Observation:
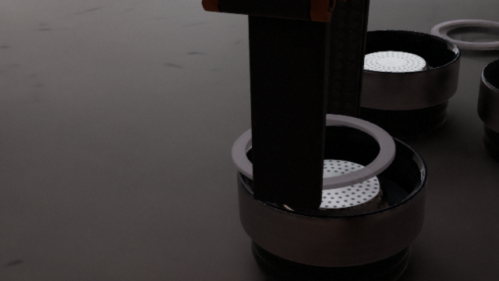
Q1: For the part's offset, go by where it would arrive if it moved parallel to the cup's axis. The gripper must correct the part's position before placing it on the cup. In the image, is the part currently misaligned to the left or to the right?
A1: To the left
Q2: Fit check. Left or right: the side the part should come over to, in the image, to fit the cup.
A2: Right
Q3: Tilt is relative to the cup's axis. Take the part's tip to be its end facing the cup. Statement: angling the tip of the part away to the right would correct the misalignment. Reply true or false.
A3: false
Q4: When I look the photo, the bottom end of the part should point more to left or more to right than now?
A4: left
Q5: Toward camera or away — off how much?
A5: 2 mm away from the camera.
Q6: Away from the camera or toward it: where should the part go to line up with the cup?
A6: Toward it
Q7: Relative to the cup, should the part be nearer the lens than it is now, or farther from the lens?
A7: Nearer
